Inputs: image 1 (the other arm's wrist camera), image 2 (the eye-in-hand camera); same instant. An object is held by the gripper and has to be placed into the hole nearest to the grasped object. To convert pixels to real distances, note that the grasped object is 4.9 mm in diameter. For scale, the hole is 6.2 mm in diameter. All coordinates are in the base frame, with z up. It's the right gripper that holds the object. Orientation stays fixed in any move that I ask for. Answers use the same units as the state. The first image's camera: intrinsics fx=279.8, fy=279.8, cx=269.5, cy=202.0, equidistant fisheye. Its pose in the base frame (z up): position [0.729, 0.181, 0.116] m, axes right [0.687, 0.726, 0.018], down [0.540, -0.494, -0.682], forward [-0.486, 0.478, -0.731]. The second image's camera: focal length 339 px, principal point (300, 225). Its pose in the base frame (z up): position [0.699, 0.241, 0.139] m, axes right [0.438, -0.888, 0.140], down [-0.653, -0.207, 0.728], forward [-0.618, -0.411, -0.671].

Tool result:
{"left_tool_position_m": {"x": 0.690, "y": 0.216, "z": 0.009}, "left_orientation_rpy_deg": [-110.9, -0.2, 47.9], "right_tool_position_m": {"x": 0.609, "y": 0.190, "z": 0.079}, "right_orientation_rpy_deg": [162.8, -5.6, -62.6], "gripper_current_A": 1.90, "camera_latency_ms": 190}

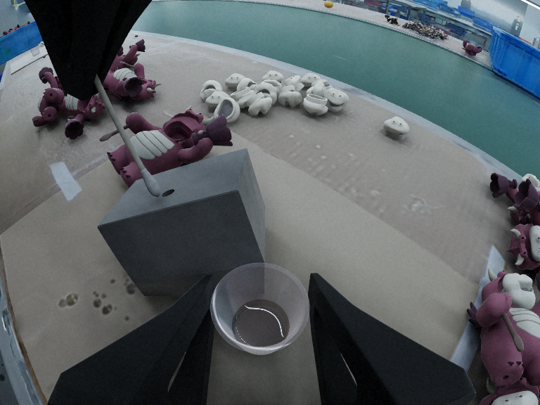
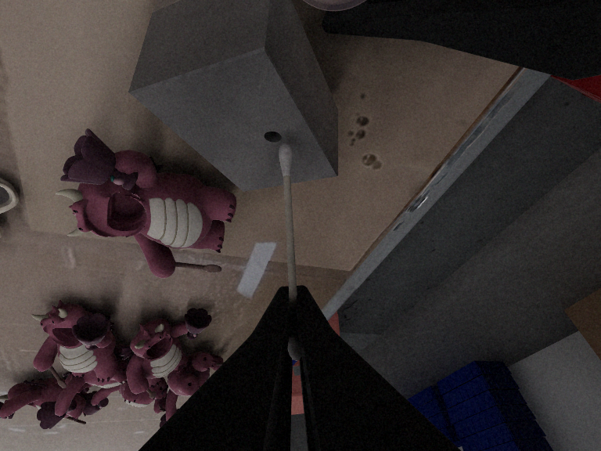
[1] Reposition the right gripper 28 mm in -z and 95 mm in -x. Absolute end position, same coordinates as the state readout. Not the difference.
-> {"x": 0.514, "y": 0.190, "z": 0.051}
